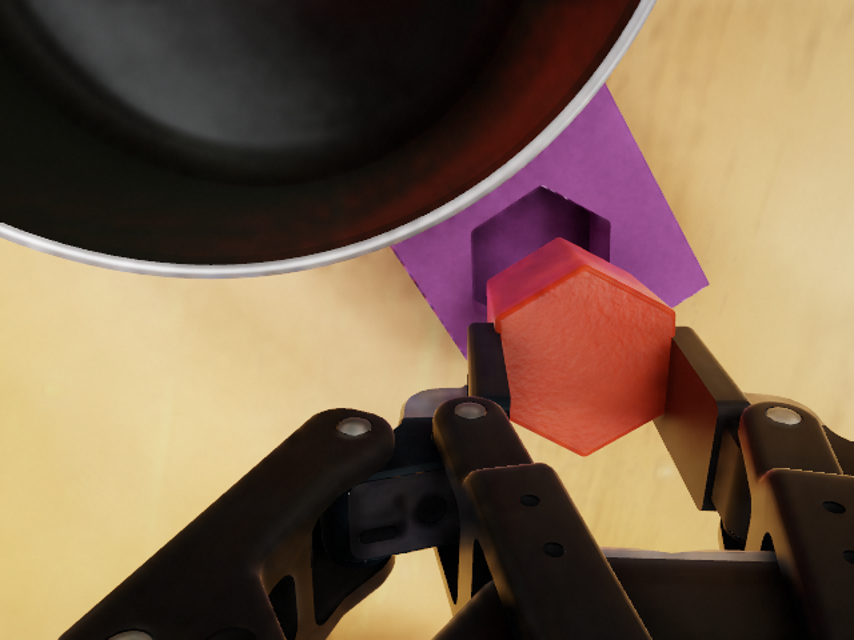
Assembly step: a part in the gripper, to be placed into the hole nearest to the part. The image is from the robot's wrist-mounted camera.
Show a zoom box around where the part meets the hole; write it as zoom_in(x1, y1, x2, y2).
zoom_in(380, 90, 820, 530)
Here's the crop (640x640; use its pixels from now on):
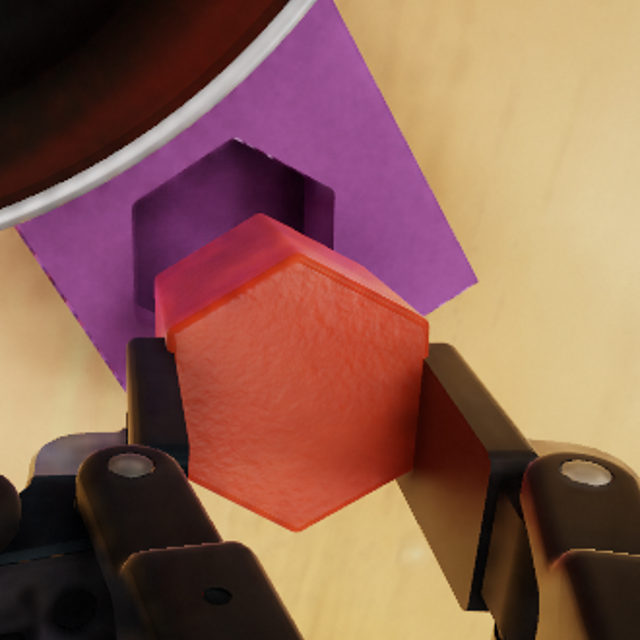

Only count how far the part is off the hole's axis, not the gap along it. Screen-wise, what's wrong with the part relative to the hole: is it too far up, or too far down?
It's too far down on the screen.

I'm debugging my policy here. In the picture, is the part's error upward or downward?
Downward

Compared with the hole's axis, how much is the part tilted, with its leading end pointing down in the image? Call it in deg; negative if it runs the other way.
3

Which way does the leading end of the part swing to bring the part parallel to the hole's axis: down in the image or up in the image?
up

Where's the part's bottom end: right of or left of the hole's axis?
right

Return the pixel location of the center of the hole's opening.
[234, 255]

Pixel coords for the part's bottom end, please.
[259, 329]

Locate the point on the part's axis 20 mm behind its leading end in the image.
[276, 360]

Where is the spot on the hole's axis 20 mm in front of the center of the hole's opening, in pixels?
[266, 283]

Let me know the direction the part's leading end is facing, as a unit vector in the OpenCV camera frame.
[0.03, -0.25, 0.97]

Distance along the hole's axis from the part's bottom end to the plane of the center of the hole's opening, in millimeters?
10.3 mm

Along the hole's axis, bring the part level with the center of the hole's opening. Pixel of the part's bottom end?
[243, 313]

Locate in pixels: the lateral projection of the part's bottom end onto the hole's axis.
[250, 269]
